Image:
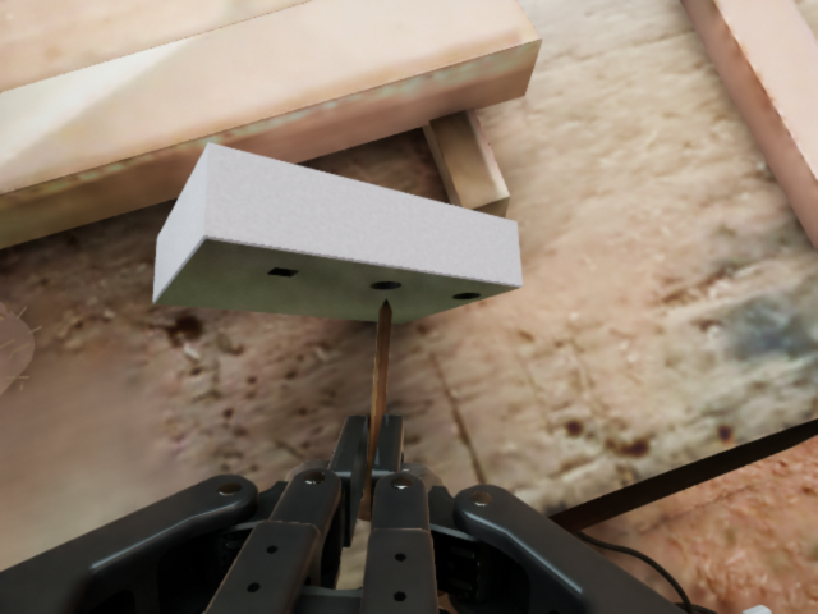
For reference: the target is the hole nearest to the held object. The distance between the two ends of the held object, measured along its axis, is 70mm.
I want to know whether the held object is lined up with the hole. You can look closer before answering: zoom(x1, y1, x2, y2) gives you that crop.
zoom(320, 270, 450, 400)
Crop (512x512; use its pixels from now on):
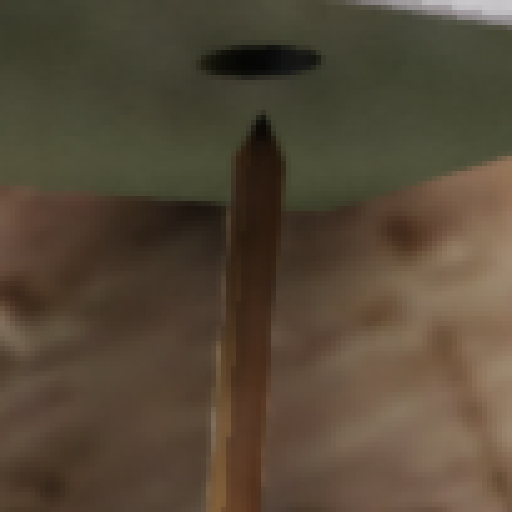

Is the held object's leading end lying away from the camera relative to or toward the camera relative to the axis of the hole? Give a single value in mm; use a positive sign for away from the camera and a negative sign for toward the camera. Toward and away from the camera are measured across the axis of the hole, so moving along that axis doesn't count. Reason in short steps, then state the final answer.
Leading end at (262, 110), hole at (259, 62)
Gap along the axis ≈ 2.7 mm
Pushed straight in, it lands at (262, 79)
Its miss has a component of 17.2 px away from the camera
Scale that way ≈ 2.97 px/mm
Offset = 17.2 / 2.97 = 5.8 mm
Answer: 5.8

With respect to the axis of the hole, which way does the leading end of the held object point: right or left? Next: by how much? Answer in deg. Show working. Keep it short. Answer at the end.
Leading end at (262, 110)
30 mm back along its center line: (236, 467)
If it were straight, that would be at (273, 469)
The difference has a component of 37.4 px left
At about 12.16 px/mm, that's 37.4 / 12.16 = 3.1 mm
Its tail end leans asin(3.1 / 30) = 6° that way, so its leading end points right
Answer: right, 6°

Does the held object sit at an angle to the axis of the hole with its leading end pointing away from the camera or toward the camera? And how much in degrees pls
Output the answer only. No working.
toward, 7°

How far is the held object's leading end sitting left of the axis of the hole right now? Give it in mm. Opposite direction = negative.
-0.2

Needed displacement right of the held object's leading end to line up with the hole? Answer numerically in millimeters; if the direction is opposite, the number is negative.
-0.2
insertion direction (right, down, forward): [-0.04, -0.98, 0.21]
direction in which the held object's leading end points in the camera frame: [0.07, -0.99, 0.09]
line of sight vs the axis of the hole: 75°
